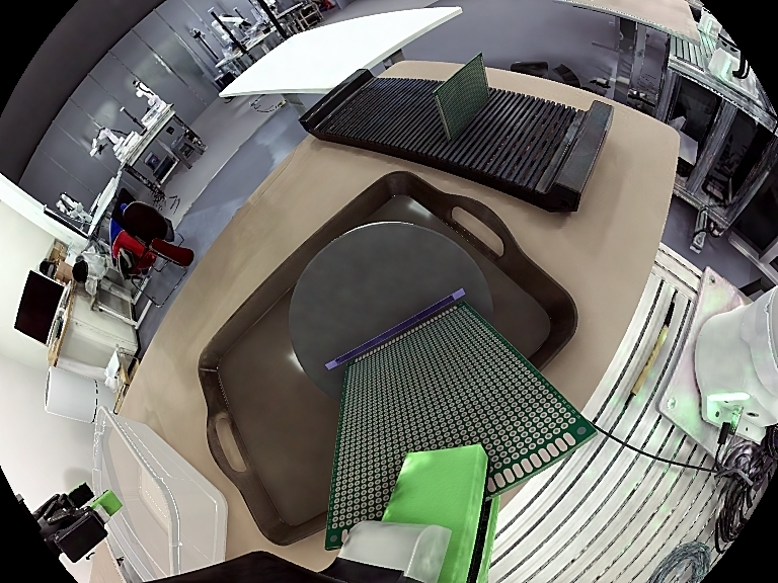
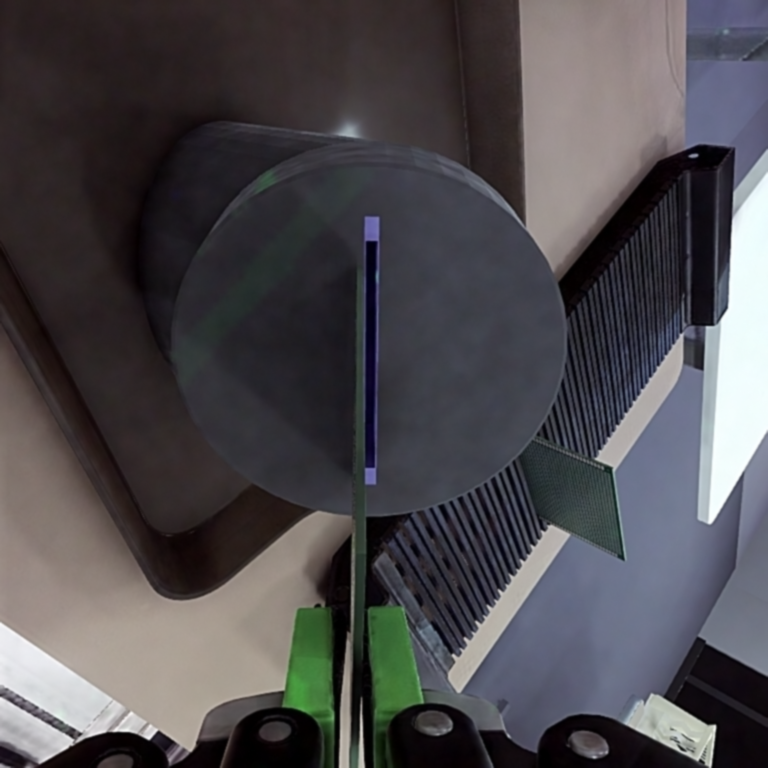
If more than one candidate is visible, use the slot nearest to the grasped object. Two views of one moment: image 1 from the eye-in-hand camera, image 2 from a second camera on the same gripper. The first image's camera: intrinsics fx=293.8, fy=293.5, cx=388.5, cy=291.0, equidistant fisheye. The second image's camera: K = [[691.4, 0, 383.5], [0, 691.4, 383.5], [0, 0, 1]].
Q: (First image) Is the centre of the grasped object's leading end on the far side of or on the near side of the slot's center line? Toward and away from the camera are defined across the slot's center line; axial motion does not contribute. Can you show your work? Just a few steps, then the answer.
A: The first image: leading end at (405, 333), slot at (393, 331)
The second image: leading end at (356, 381), slot at (370, 364)
Let g be the gap along the axis, d the offset away from the first image's camera, and s the offset to the right in the first image
s ≈ 6.5 mm
In the first image it looks 2.8 mm out along the axis: 0.39 g + 0.92 d - 0.04 s = 2.8
In the second image it looks 5.5 mm out along the axis: 0.46 g - 0.29 d + 0.84 s = 5.5
Solving: g = 1.7 mm, d = 2.6 mm
=> far side
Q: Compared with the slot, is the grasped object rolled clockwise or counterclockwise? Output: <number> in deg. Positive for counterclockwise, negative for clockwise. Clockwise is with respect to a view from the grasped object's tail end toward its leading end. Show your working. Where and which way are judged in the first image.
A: Across its leading end, its midline runs from (347, 363) to (464, 301)
Matched to the slot, that would run from (348, 364) to (463, 300)
So it's rolled about 1° clockwise
=> -1
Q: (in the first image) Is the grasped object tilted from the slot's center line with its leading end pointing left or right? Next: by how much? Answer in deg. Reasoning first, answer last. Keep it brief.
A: Leading end at (405, 333)
50 mm back along its center line: (417, 376)
If it were straight, that would be at (417, 377)
The difference has a component of 1.1 px right
At about 2.28 px/mm, that's 1.1 / 2.28 = 0.5 mm
Its tail end leans asin(0.5 / 50) = 1° that way, so its leading end points left
=> left, 1°
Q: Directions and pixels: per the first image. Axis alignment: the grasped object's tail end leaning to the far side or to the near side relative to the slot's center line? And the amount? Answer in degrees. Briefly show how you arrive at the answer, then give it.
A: If it were straight, the grasped object would be seen about 24° from end-on
It's seen about 23° from end-on
Its tail end leans 24 - 23 = 1° to the near side, so its leading end points to the far side
=> near side, 1°
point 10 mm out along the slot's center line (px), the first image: (394, 338)
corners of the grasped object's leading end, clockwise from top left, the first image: (347, 362), (463, 300), (464, 302), (348, 364)
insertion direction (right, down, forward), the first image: [-0.05, -0.26, 0.97]
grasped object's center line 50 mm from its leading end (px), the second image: (356, 476)
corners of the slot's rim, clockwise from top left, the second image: (365, 240), (377, 240), (375, 468), (364, 468)
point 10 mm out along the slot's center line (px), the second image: (371, 379)
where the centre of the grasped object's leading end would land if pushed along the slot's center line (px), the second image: (356, 379)
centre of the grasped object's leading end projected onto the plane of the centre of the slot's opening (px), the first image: (404, 332)
